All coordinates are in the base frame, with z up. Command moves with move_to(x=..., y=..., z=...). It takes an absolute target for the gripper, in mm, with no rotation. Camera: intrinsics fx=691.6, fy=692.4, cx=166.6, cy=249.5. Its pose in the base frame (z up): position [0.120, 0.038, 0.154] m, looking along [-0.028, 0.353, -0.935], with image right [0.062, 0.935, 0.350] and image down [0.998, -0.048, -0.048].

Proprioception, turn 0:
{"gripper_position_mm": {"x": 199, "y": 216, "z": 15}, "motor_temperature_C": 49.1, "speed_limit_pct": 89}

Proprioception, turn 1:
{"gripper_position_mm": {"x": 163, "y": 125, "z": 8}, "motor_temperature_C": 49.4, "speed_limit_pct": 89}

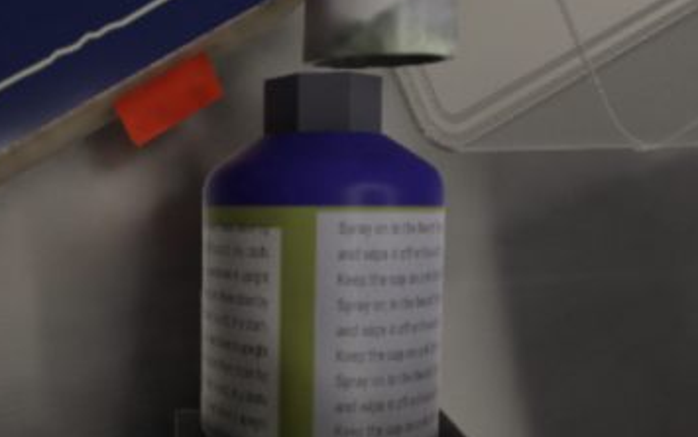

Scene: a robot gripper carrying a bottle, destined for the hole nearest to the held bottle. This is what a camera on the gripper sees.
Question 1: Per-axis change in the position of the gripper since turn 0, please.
{"x": -36, "y": -91, "z": -7}

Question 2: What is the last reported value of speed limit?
89%

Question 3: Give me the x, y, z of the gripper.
{"x": 163, "y": 125, "z": 8}
